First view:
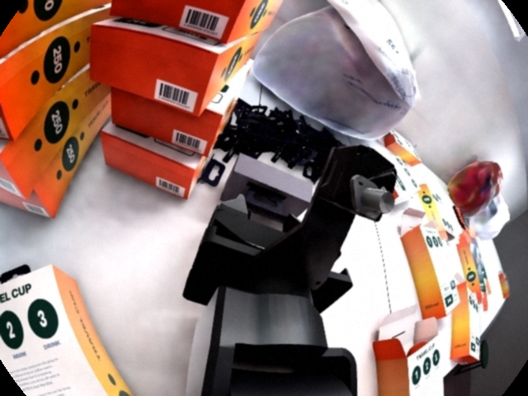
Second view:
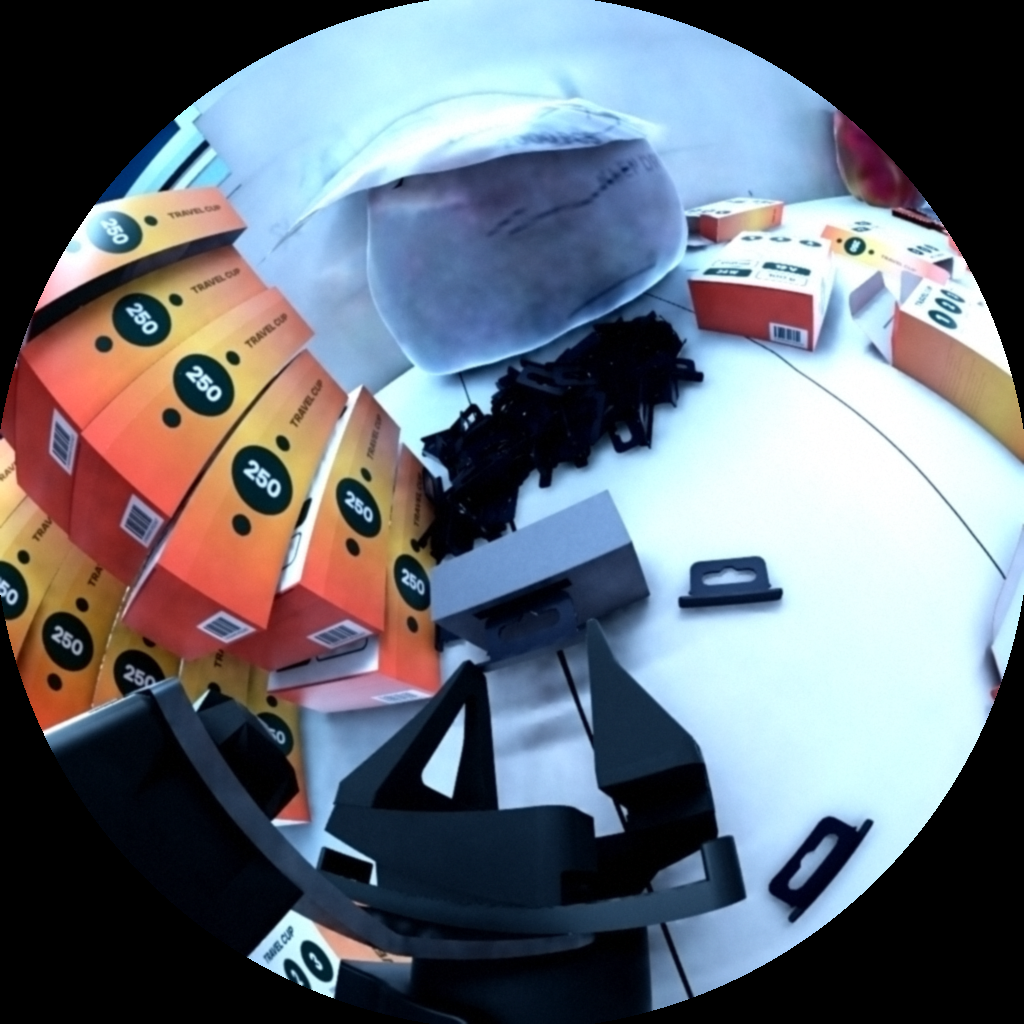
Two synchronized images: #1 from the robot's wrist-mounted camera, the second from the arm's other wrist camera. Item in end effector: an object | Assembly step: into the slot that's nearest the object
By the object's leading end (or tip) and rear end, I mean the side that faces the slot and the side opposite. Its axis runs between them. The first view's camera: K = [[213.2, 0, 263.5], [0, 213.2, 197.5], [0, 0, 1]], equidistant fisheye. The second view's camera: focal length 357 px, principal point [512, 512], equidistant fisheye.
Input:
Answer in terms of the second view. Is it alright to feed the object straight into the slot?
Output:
Yes. It's lined up and straight, so push it straight in.
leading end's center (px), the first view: [266, 193]
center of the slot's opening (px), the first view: [266, 191]
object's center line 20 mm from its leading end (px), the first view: [263, 207]
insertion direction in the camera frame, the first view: [0.13, -0.76, 0.63]
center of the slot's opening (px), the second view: [521, 600]
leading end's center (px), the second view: [525, 604]
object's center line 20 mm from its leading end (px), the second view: [532, 645]
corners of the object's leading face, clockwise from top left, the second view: [487, 616], [563, 588], [565, 589], [489, 618]
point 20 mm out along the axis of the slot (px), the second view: [529, 642]
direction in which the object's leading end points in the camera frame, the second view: [-0.14, -0.71, 0.69]
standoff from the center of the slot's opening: 1.0 mm
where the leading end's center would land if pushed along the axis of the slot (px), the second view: [524, 602]
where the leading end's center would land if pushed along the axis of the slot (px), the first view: [266, 192]

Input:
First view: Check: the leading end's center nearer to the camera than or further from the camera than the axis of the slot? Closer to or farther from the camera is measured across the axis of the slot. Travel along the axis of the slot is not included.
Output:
further
